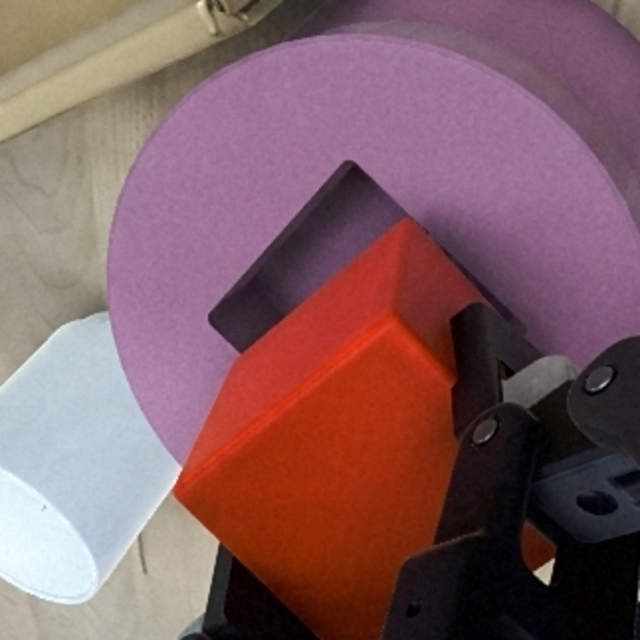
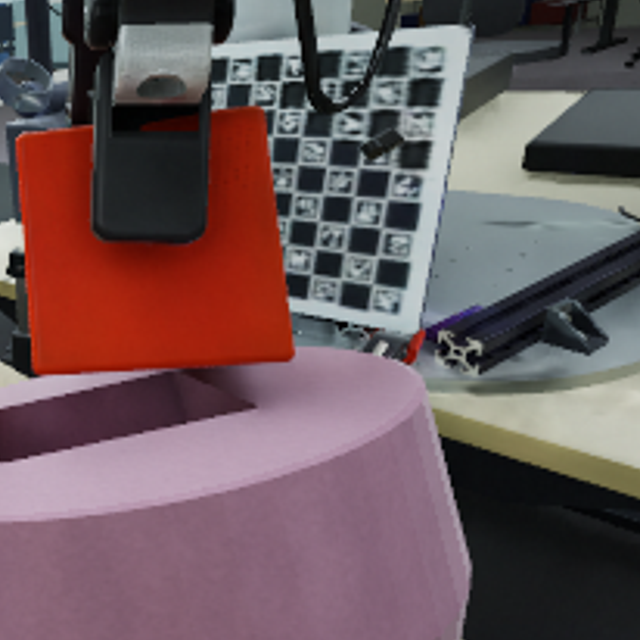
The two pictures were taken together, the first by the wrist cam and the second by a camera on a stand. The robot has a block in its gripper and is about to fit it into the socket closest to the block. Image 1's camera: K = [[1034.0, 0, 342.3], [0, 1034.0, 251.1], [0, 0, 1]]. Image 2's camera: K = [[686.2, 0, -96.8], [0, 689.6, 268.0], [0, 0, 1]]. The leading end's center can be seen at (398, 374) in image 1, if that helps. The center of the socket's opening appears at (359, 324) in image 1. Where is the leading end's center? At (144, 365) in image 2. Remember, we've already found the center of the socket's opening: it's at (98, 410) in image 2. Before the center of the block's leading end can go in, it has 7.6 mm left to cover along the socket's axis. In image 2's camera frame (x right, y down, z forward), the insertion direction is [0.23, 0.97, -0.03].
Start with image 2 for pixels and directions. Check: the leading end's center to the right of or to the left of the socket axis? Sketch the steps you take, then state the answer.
Leading end at (144, 365), socket at (98, 410)
Gap along the axis ≈ 7.6 mm
Pushed straight in, it lands at (151, 396)
Its miss has a component of 54.7 px right
Scale that way ≈ 4.37 px/mm
Offset = 54.7 / 4.37 = 12.5 mm
=> Right

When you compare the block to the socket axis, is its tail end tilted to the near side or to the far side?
Far side

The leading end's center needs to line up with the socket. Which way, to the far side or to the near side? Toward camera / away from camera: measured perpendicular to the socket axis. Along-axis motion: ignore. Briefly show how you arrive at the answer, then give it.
Image 2: leading end at (144, 365), socket at (98, 410)
Image 1: leading end at (398, 374), socket at (359, 324)
Let g be the gap along the axis, d the offset away from image 2's camera, and s the offset to the right in image 2
s ≈ 12.5 mm
In image 2 it looks 8.2 mm out along the axis: 0.97 g + 0.23 d - 0.01 s = 8.2
In image 1 it looks 3.1 mm out along the axis: 0.45 g - 0.86 d + 0.26 s = 3.1
Solving: g = 7.6 mm, d = 4.2 mm
=> Near side

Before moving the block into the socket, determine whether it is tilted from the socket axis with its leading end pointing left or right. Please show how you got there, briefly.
Leading end at (144, 365)
20 mm back along its center line: (135, 281)
If it were straight, that would be at (124, 283)
The difference has a component of 11.6 px right
At about 4.37 px/mm, that's 11.6 / 4.37 = 2.7 mm
Its tail end leans asin(2.7 / 20) = 8° that way, so its leading end points left
=> Left

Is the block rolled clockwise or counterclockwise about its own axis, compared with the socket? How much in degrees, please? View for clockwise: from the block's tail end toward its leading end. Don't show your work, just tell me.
Clockwise, 7 deg

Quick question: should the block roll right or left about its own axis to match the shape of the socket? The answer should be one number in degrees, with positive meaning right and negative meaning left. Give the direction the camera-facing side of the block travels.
+7
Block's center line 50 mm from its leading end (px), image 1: (380, 503)
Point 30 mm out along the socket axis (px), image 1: (316, 378)
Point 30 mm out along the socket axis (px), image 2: (68, 286)
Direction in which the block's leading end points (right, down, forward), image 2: [0.07, 0.99, -0.12]
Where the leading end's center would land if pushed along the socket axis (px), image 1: (407, 360)
